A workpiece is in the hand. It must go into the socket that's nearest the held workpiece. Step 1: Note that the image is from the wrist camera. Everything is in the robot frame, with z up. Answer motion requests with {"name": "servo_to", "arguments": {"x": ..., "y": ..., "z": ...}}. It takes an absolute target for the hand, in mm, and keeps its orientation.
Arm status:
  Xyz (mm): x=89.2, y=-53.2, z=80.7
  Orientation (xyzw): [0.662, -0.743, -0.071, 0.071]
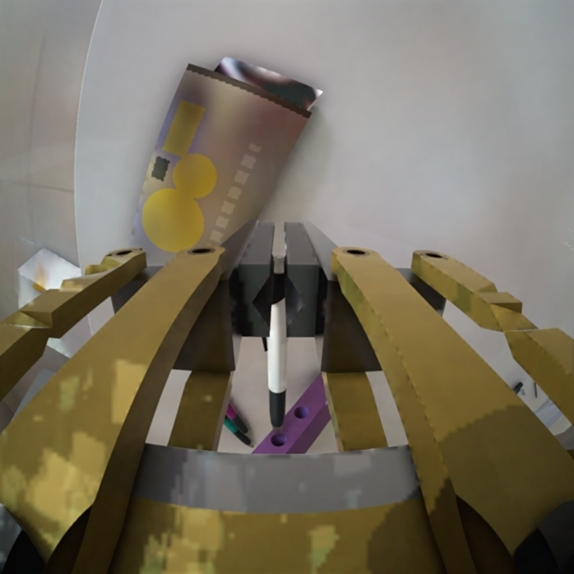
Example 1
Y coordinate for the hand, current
-53.2 mm
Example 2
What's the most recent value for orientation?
[0.662, -0.743, -0.071, 0.071]
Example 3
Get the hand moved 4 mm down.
{"name": "servo_to", "arguments": {"x": 89.2, "y": -53.2, "z": 76.7}}
